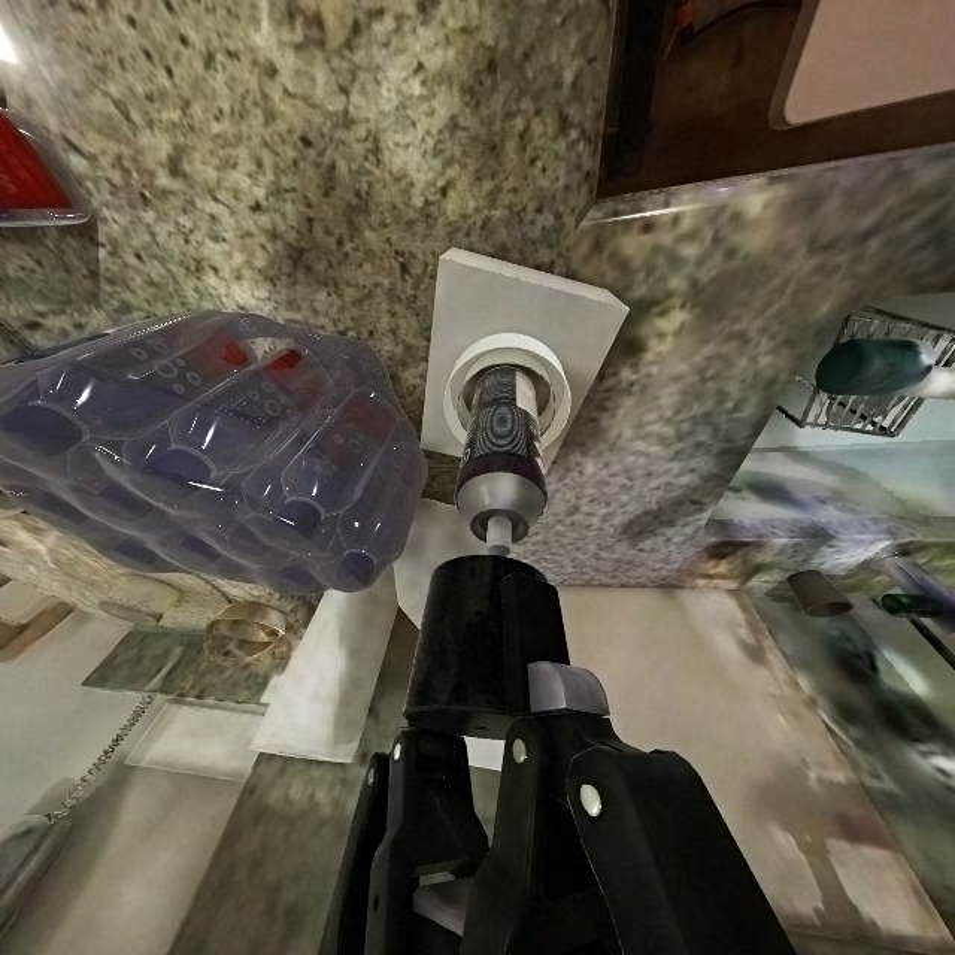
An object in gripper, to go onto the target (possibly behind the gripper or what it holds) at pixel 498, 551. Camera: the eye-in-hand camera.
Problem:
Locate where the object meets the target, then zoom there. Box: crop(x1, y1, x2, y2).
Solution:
crop(380, 520, 600, 740)
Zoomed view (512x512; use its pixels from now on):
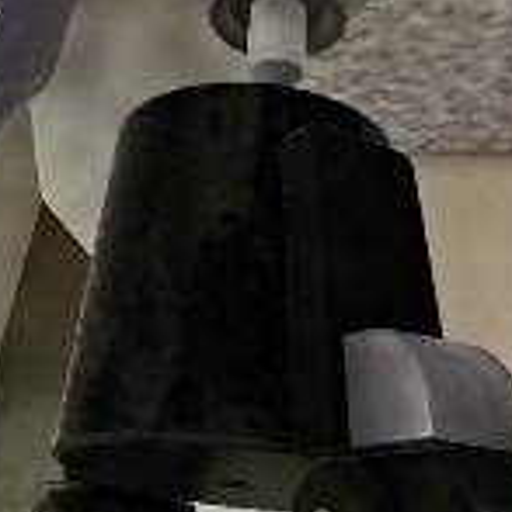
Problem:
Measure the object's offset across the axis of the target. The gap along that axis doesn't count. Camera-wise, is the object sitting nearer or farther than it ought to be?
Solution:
farther
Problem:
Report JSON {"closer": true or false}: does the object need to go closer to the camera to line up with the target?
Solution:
{"closer": true}
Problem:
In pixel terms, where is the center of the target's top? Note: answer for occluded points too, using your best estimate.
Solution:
[275, 75]
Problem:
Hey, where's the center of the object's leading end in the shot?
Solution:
[253, 158]
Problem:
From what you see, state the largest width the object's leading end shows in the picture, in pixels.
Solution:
279 px
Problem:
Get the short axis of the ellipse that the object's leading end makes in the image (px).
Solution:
136 px
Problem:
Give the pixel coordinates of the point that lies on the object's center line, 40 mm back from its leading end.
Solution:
[238, 417]
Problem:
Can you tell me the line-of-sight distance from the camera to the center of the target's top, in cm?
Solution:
14.5 cm
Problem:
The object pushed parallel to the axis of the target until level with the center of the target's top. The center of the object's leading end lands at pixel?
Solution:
[258, 81]
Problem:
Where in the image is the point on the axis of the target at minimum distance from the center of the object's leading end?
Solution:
[272, 153]
